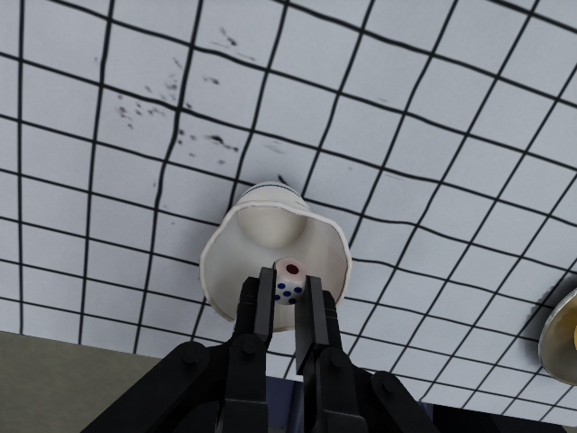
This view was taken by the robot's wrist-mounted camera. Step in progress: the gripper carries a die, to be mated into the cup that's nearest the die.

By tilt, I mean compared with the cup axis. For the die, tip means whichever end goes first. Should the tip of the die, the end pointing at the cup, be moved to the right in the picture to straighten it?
No

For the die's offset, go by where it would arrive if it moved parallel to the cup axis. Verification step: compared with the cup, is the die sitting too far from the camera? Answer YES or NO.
NO

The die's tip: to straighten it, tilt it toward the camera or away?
Away, by 10°.

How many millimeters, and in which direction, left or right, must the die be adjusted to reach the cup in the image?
4.2 mm, left

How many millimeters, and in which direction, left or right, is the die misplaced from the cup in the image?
4.2 mm, right

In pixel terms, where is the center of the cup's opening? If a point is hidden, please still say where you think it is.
(279, 273)

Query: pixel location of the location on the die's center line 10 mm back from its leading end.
(287, 284)

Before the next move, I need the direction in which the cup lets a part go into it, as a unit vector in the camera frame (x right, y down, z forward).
[-0.04, -0.41, 0.91]

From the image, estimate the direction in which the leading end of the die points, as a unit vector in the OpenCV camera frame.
[0.01, -0.56, 0.83]

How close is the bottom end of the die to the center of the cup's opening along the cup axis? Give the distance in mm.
2.5 mm

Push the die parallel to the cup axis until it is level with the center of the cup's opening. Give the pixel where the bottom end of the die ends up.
(287, 266)
